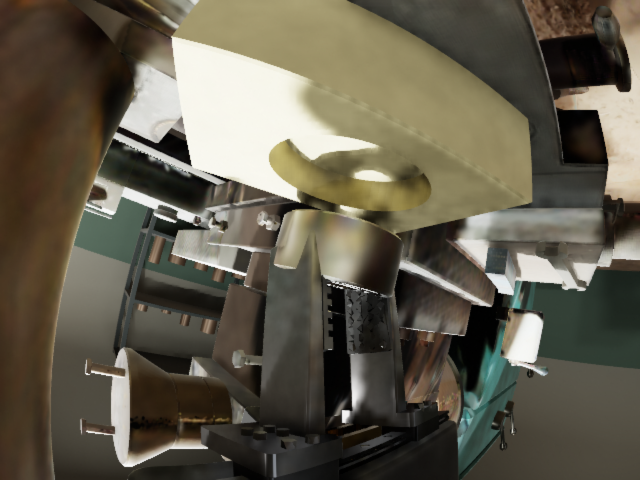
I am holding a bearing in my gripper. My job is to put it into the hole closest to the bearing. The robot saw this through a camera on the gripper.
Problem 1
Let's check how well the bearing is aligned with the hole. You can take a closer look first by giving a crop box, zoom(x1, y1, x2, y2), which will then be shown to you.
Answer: zoom(230, 50, 510, 330)
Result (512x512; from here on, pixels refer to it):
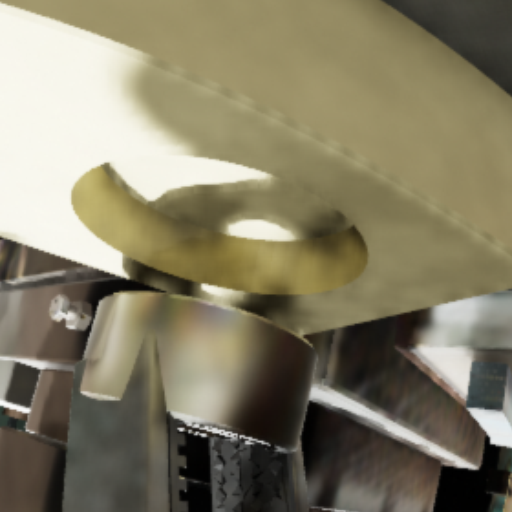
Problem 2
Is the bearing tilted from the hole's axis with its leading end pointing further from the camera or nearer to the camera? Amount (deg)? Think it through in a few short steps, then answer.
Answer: If it were straight, the bearing would be seen about 77° from end-on
It's seen about 77° from end-on
Its rear end leans 77 - 77 = 0°
Answer: 0°
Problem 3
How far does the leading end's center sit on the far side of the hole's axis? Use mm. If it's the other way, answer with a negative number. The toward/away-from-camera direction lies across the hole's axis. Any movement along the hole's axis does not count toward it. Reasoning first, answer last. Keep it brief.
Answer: Leading end at (208, 331), hole at (216, 239)
Gap along the axis ≈ 10.1 mm
Pushed straight in, it lands at (218, 289)
Its miss has a component of 47.7 px further from the camera
Scale that way ≈ 1.68 px/mm
Offset = 47.7 / 1.68 = 28.4 mm
Answer: 28.4
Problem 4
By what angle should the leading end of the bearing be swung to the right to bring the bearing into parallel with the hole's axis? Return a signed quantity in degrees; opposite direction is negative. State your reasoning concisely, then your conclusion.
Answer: Leading end at (208, 331)
20 mm back along its center line: (186, 417)
If it were straight, that would be at (187, 418)
The difference has a component of 1.3 px to the left
At about 4.59 px/mm, that's 1.3 / 4.59 = 0.3 mm
Its rear end leans asin(0.3 / 20) = 1° that way, so its leading end points to the right
Answer: -1
